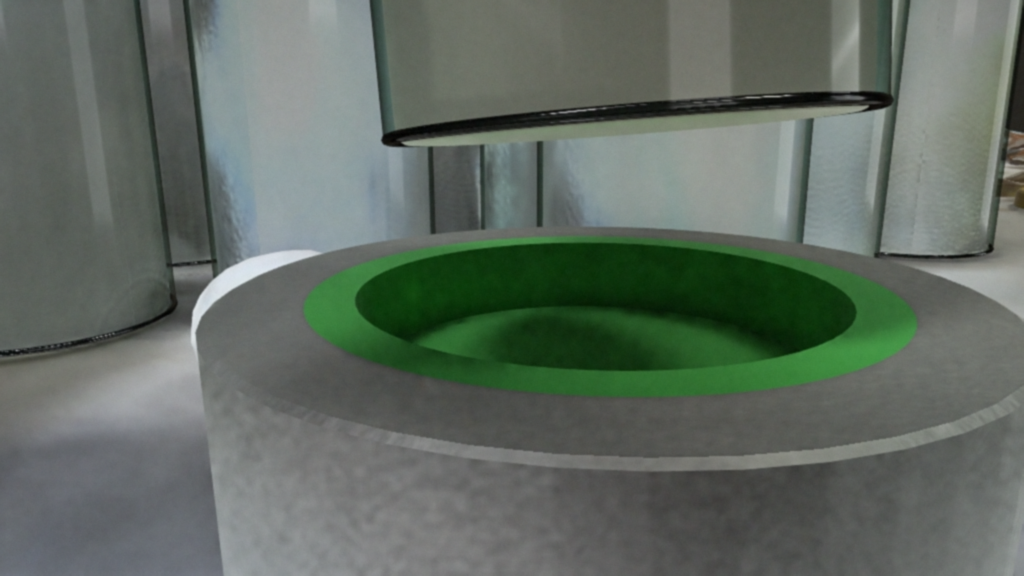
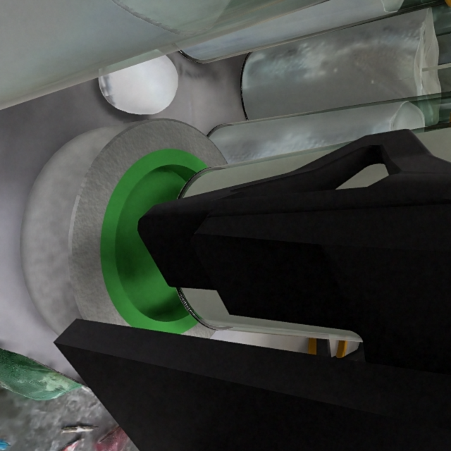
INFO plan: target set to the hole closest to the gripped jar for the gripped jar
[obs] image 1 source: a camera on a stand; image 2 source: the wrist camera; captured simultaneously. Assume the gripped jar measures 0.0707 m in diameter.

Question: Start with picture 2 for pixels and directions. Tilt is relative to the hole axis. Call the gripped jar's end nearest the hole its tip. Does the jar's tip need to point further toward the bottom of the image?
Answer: No
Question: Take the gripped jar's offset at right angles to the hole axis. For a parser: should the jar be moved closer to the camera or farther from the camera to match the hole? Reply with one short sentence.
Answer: It should be moved closer to the camera.
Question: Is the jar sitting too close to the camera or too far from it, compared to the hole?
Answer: Too far
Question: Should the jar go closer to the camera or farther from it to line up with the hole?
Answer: Closer
